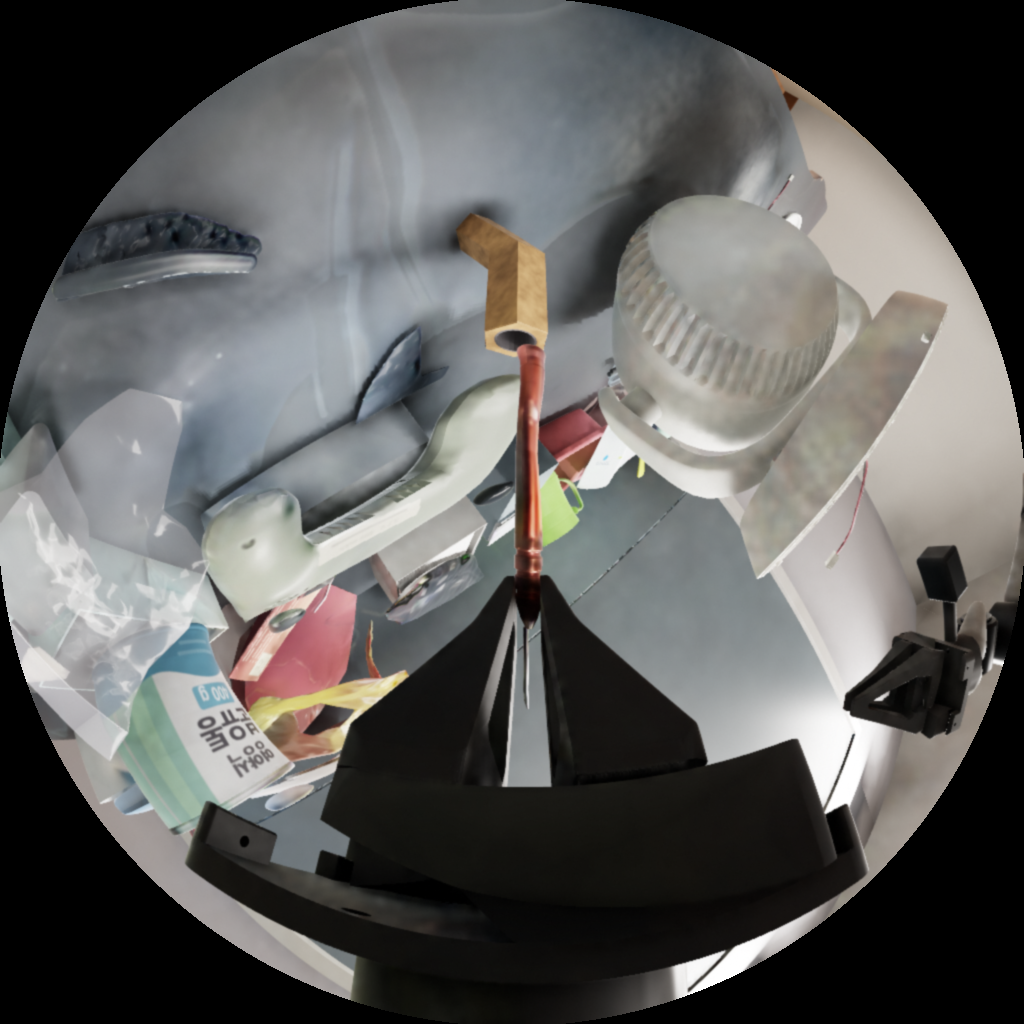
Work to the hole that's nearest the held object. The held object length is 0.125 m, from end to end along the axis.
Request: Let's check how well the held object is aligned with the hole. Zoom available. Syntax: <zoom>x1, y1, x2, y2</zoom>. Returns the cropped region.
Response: <zoom>450, 290, 610, 450</zoom>
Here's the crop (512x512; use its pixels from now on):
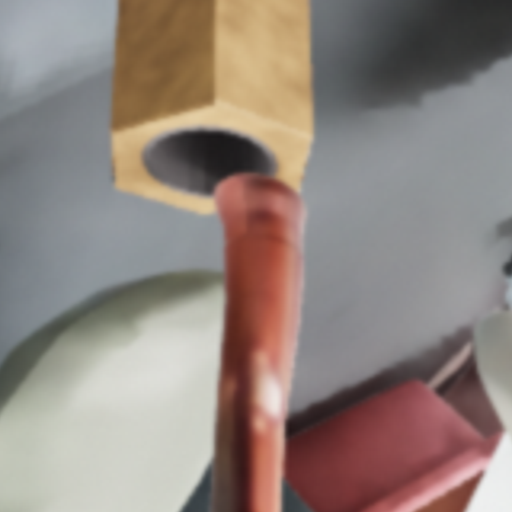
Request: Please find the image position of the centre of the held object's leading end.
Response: (258, 192)
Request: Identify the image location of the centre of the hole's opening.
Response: (209, 164)
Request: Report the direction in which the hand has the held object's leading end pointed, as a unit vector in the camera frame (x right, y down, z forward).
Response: [0.02, -1.00, 0.06]
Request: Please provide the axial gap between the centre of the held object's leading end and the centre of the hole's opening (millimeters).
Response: 3 mm
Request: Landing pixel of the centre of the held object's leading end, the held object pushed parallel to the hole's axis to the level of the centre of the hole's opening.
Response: (258, 172)
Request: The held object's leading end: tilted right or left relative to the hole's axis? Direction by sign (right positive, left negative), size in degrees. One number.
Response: 0
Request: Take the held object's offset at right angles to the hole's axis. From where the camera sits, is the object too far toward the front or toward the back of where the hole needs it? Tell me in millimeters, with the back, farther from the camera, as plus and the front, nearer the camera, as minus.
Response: +2 mm
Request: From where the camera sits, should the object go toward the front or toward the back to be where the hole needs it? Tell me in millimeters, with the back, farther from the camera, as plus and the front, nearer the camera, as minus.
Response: -2 mm
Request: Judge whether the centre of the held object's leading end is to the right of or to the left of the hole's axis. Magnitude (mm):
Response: Right, 6 mm
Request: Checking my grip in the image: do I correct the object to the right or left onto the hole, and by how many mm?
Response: Left, 6 mm
